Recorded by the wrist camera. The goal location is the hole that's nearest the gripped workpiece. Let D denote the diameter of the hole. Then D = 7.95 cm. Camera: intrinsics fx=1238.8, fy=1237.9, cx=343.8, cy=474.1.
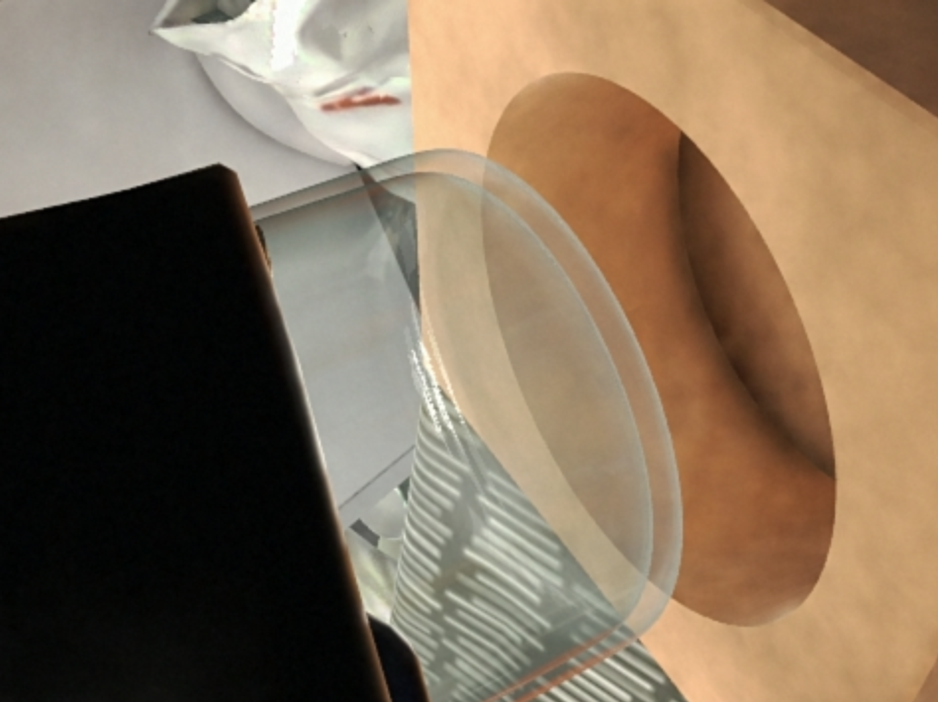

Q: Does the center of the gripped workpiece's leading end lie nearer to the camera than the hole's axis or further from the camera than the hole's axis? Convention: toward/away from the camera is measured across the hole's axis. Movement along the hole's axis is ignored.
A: Further
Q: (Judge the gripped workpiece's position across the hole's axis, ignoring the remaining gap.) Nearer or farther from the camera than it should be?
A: farther
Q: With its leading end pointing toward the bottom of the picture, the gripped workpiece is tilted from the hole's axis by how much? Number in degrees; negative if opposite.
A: 0
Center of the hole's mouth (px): (628, 361)
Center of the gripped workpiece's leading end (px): (541, 390)
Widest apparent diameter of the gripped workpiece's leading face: 493 px
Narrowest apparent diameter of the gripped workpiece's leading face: 199 px
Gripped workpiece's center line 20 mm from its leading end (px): (419, 443)
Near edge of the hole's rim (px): (790, 292)
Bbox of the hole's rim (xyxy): [481, 72, 836, 624]
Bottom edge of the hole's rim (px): (744, 626)
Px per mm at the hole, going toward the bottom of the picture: 7.3
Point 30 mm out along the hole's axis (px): (437, 445)
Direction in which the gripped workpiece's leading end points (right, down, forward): [0.89, -0.38, 0.23]
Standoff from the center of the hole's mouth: 9.0 mm
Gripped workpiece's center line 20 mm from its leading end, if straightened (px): (419, 443)
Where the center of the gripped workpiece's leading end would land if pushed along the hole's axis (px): (594, 368)
